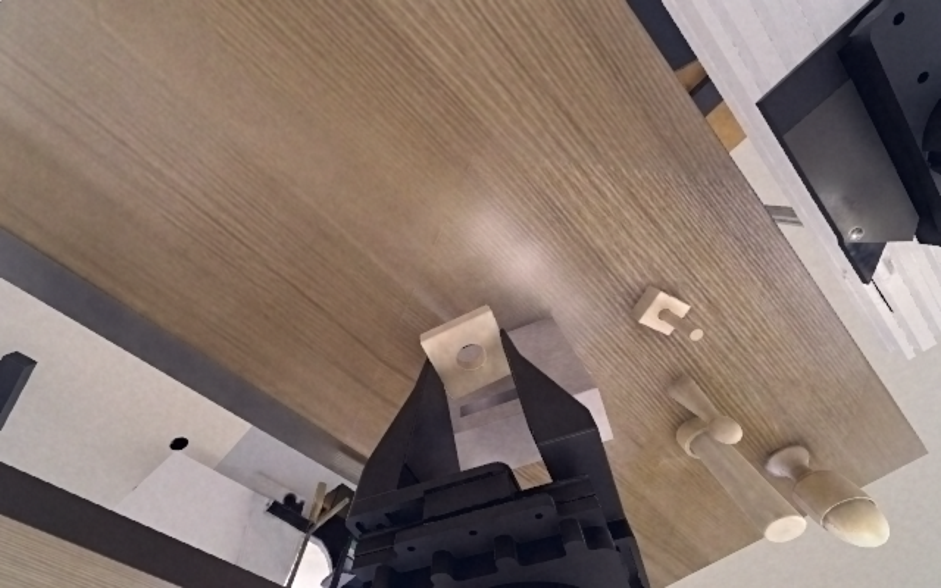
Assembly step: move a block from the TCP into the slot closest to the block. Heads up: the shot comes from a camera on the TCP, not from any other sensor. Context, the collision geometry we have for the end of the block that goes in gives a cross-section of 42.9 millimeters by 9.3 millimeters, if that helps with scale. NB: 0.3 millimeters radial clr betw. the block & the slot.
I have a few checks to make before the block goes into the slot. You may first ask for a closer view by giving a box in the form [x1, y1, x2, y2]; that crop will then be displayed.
[430, 280, 610, 460]
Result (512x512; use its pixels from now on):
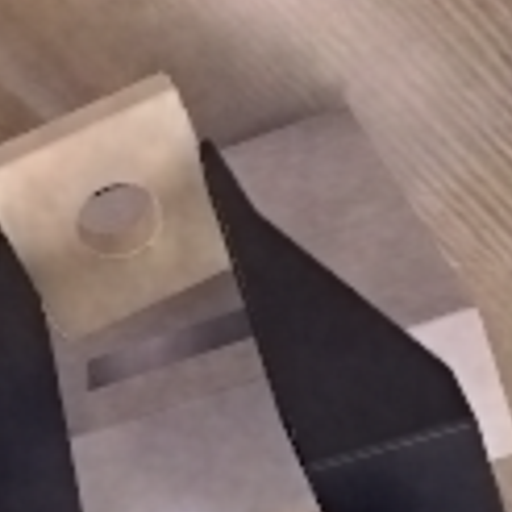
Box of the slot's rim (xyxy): [85, 300, 274, 392]
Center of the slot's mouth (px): (176, 346)
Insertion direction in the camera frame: [0.38, 0.87, 0.33]
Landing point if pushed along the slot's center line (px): (176, 339)
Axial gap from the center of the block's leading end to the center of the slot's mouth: 14 mm
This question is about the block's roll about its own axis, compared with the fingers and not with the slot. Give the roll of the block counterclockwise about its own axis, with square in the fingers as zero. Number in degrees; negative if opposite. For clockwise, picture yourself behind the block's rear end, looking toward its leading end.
10.9
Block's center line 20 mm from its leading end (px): (120, 220)
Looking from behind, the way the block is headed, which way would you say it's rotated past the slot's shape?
Counterclockwise.
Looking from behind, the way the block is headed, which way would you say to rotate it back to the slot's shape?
Clockwise.
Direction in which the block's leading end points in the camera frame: [0.36, 0.84, 0.40]
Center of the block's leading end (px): (153, 290)
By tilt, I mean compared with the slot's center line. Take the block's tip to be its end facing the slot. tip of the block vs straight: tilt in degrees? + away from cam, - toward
+4.2°
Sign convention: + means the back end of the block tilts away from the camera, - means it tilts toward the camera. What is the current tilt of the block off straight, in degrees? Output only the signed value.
-4.2
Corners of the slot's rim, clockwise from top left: (86, 360), (266, 300), (274, 330), (85, 392)
